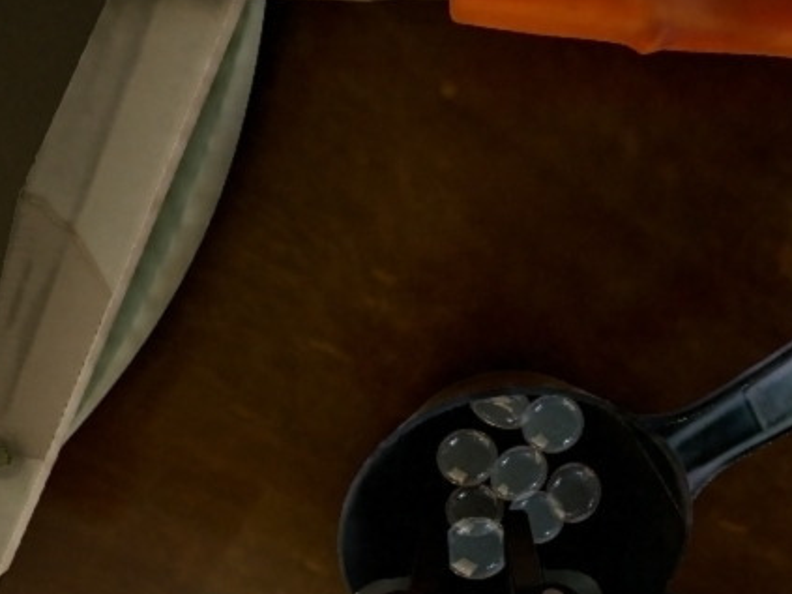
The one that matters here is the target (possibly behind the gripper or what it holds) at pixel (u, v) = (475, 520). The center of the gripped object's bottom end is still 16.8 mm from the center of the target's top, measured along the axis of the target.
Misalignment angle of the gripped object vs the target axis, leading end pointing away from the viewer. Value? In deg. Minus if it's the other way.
0.8

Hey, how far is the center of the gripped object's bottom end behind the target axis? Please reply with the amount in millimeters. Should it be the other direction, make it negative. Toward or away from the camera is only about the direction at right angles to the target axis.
-4.8

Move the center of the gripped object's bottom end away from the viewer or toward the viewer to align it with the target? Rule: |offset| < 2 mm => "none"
away

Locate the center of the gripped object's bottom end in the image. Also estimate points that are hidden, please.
(476, 540)

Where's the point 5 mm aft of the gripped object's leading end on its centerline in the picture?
(476, 551)

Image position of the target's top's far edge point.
(476, 535)

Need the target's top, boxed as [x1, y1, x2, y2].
[457, 504, 493, 535]

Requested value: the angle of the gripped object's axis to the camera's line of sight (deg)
36.2 degrees

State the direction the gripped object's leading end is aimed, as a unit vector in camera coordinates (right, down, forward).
[-0.03, -0.36, 0.93]

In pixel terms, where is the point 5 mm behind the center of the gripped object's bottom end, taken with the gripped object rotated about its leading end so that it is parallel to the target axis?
(477, 551)

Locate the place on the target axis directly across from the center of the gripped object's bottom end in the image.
(476, 554)

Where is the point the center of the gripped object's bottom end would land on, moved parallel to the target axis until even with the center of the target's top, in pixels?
(475, 507)
